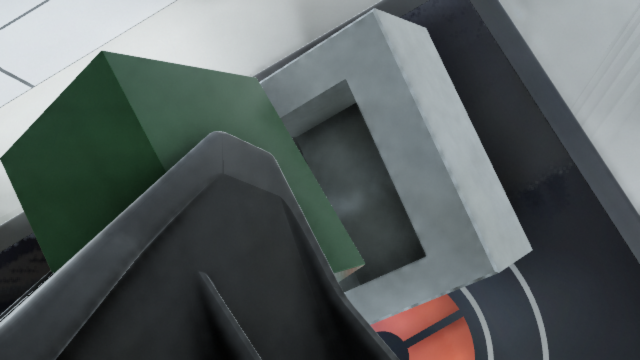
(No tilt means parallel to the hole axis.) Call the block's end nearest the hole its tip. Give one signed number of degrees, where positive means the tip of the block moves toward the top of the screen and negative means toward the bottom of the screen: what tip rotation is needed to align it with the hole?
2
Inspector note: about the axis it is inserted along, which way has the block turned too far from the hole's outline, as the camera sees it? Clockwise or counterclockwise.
counterclockwise
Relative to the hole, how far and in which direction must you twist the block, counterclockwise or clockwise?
Twist it 9° clockwise.
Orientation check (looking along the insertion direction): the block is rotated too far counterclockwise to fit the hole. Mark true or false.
True
